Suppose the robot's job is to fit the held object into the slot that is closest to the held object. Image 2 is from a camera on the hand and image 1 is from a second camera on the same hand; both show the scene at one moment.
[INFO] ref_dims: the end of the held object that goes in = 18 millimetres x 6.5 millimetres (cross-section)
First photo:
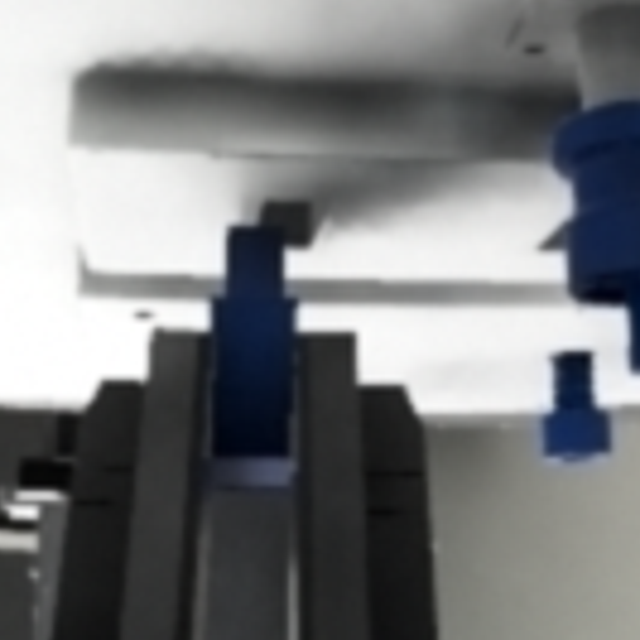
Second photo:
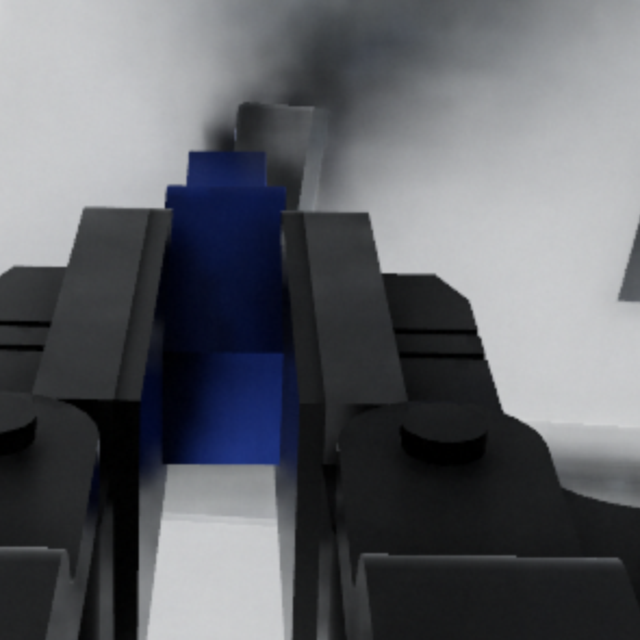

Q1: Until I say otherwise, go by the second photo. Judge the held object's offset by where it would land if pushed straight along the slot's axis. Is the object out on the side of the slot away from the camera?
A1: Yes

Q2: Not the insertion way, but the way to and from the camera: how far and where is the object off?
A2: 2.3 mm too far from the camera

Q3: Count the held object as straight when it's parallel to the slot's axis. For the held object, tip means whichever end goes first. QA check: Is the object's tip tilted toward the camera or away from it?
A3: The tip is tilted 14° away from the camera.

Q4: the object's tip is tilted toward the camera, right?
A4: no

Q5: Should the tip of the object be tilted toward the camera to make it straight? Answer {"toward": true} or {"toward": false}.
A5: {"toward": true}

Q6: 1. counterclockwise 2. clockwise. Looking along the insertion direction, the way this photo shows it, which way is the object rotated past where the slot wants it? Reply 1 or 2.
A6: 1

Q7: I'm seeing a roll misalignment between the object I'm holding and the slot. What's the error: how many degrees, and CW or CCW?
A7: 5° CCW

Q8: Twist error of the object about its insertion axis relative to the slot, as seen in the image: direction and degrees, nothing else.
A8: counterclockwise 5°

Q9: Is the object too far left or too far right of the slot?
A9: left

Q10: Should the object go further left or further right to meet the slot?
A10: right
